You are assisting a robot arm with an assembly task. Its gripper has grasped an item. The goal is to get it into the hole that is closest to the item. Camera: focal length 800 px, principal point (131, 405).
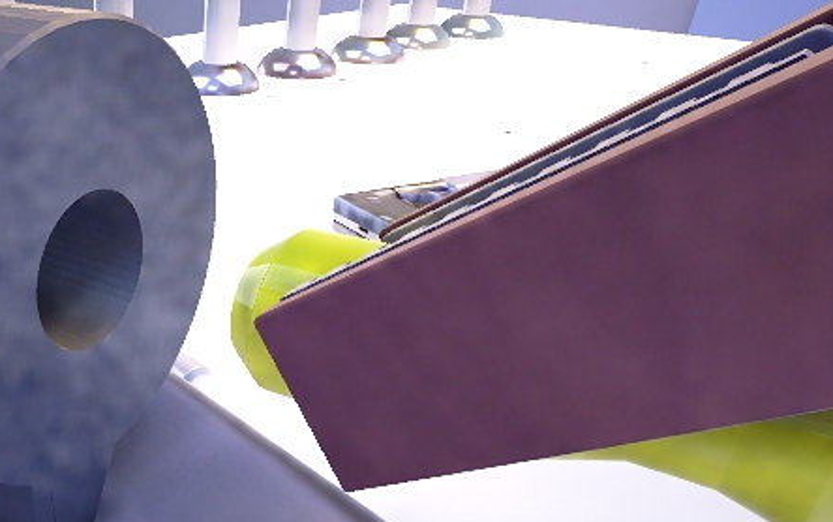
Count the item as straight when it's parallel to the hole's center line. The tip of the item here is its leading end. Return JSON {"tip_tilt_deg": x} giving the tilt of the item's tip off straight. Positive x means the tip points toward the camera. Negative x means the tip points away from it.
{"tip_tilt_deg": -2}

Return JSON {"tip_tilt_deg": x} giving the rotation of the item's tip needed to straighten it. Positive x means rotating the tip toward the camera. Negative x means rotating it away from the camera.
{"tip_tilt_deg": 2}

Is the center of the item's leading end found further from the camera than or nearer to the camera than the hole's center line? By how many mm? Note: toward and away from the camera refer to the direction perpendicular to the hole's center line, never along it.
Further, 4.0 mm

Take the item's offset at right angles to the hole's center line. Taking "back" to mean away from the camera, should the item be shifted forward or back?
forward

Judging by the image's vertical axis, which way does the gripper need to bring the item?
Down

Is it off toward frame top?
Yes

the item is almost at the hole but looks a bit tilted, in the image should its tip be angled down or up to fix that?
its tip should be angled up.

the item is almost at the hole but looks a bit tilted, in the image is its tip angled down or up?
its tip is angled down.
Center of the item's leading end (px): (258, 303)
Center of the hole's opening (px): (93, 272)
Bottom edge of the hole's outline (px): (70, 351)
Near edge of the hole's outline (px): (41, 257)
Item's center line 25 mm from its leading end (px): (476, 360)
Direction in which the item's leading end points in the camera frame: [-0.78, -0.30, 0.54]
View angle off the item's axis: 63 degrees
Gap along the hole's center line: 21.3 mm
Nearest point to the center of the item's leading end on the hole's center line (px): (238, 318)
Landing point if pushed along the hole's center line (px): (116, 260)
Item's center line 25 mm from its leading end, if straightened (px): (475, 369)
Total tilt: 3 degrees
